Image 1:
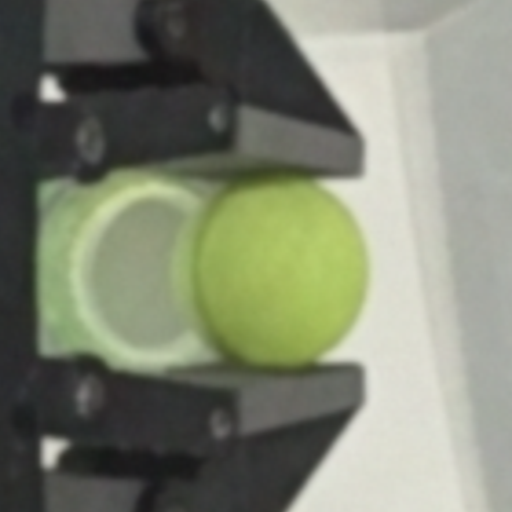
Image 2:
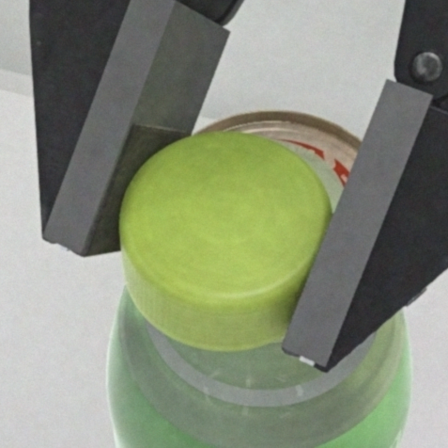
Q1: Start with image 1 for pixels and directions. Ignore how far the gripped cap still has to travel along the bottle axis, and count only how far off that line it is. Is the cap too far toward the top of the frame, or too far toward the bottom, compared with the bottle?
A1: Too far toward the top

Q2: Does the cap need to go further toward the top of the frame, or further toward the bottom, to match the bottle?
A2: Further toward the bottom

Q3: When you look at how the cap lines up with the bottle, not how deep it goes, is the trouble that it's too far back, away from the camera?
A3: Yes
